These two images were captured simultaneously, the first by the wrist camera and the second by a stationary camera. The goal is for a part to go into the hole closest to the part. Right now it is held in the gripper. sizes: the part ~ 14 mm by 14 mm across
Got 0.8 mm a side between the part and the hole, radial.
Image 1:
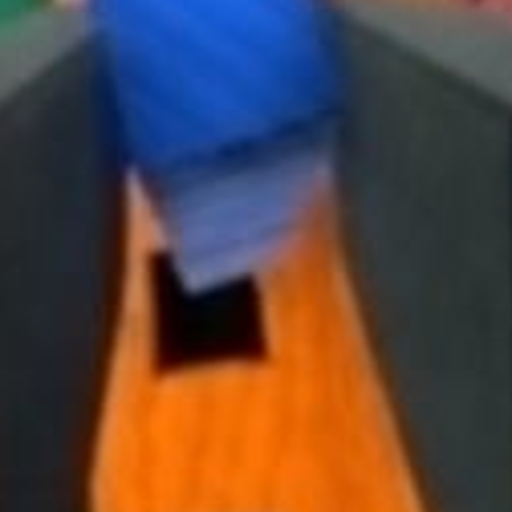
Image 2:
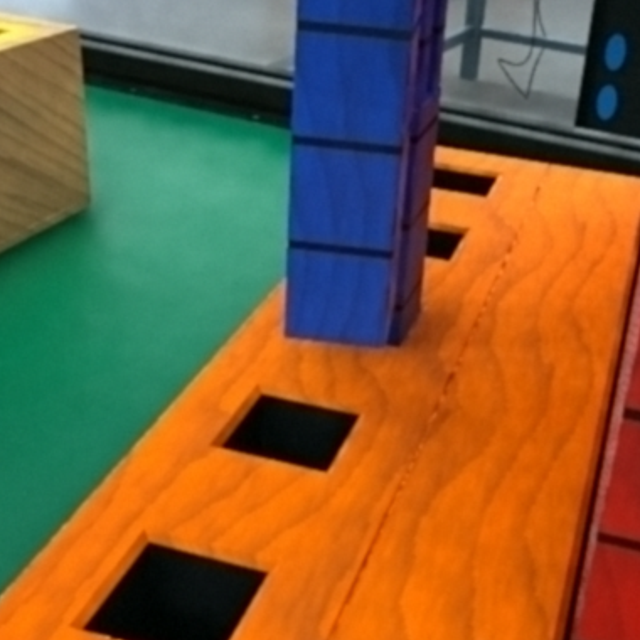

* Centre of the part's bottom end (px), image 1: (222, 223)
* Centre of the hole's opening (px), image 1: (207, 303)
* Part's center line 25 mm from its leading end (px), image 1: (221, 205)
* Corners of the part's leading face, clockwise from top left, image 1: (158, 187), (255, 155), (287, 259), (188, 293)
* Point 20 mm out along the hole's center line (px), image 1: (205, 302)
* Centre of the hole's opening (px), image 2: (292, 425)
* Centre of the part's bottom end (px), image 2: (340, 322)
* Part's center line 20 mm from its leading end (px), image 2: (349, 188)
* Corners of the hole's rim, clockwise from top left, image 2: (260, 385), (364, 408), (328, 470), (214, 444)
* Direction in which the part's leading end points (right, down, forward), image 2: [-0.08, 0.89, 0.45]
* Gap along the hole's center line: 1.2 cm
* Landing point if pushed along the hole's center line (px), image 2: (336, 396)
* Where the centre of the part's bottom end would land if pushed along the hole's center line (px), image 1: (222, 227)

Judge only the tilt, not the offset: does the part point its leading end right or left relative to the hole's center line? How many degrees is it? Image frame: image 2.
1° left

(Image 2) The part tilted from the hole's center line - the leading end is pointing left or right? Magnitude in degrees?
1° left

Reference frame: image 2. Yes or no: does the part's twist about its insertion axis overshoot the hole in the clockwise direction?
No

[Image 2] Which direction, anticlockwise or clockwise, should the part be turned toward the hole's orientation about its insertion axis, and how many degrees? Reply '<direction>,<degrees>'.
clockwise,10

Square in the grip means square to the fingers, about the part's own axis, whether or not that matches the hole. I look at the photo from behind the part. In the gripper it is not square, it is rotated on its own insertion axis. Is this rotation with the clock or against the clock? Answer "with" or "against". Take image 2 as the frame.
against

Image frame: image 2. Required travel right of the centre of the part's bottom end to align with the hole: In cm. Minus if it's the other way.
-0.6

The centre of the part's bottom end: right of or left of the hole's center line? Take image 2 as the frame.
Right

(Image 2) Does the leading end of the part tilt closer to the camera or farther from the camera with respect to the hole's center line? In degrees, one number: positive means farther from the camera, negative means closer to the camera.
-2

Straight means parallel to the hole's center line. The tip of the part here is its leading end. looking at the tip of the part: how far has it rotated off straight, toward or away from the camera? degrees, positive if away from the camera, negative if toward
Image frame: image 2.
-2°

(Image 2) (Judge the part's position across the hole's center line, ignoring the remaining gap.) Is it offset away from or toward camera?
Away

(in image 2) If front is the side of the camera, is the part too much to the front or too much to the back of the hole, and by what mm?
Too much to the back, 8 mm.
